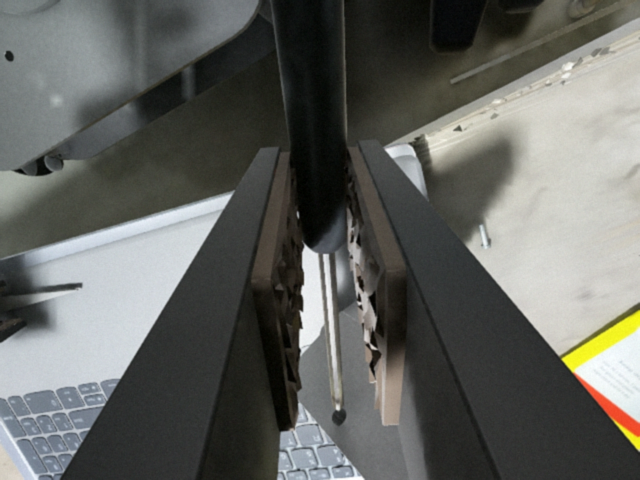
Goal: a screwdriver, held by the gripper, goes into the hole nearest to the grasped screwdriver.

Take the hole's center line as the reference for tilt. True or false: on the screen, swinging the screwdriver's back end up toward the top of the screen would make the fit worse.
True
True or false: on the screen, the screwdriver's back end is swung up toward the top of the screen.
True
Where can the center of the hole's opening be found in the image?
[339, 416]
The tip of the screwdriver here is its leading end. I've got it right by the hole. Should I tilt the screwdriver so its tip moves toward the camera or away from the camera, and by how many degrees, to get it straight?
Tip toward the camera, 18°
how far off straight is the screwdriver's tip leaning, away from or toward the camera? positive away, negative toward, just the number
+18°
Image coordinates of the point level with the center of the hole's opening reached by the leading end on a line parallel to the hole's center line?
[338, 411]
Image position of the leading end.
[338, 411]
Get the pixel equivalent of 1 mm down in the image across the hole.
3.0
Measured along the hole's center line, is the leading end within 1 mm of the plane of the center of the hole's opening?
yes
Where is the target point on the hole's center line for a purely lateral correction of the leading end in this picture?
[338, 416]
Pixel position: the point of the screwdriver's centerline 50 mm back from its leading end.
[331, 311]
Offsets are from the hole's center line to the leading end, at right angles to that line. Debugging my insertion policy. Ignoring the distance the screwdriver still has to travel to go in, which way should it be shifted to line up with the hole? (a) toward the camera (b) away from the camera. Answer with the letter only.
a
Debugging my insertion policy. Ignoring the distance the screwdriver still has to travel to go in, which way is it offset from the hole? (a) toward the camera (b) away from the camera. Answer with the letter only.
b
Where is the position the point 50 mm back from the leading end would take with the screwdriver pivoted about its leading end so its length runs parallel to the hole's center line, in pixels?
[251, 329]
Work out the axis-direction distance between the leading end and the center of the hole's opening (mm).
0 mm
